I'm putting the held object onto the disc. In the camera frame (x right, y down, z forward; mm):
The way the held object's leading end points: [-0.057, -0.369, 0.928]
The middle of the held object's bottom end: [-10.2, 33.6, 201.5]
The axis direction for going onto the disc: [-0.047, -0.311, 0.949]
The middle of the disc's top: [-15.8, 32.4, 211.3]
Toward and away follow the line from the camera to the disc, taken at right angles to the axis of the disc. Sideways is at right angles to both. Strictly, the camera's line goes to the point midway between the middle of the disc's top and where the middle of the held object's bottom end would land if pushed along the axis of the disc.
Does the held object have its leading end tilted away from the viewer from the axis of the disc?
No
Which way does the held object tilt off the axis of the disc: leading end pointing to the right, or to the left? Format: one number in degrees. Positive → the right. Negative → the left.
-1
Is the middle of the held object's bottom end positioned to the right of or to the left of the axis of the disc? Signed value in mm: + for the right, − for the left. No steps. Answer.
5.0
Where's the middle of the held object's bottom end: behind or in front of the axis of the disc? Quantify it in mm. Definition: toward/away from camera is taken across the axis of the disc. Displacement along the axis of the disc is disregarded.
In front, 2.1 mm
